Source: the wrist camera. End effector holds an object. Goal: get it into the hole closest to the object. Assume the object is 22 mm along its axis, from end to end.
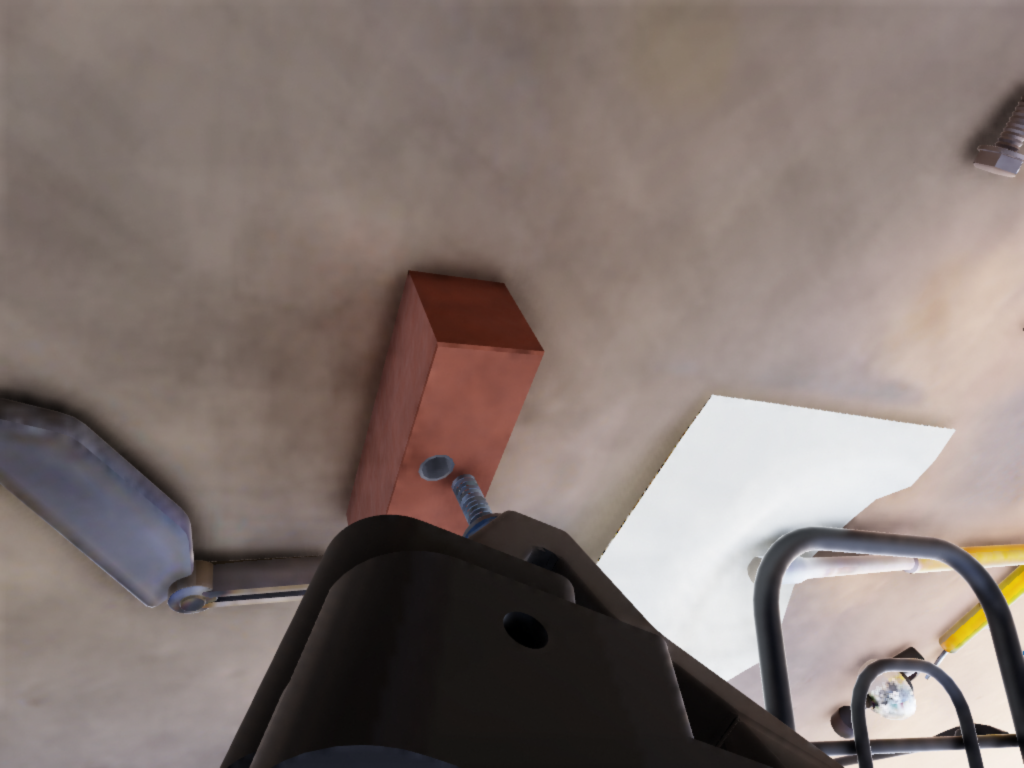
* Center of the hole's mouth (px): (436, 468)
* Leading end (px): (463, 484)
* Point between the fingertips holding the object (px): (522, 551)
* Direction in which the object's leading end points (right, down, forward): [-0.36, -0.50, 0.79]
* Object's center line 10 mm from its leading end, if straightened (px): (475, 517)

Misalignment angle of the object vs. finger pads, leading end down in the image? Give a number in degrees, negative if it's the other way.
-3

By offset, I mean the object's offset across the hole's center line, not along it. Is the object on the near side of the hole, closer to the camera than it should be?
No

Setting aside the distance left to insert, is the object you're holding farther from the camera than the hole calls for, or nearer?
Farther

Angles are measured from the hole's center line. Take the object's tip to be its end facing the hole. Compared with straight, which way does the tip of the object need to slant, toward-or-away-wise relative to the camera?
Toward the camera

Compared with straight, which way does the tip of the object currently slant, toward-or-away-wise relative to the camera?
Away from the camera

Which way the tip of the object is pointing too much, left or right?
It points too much to the left.

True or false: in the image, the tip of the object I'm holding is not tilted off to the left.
False
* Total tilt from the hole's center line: 8°
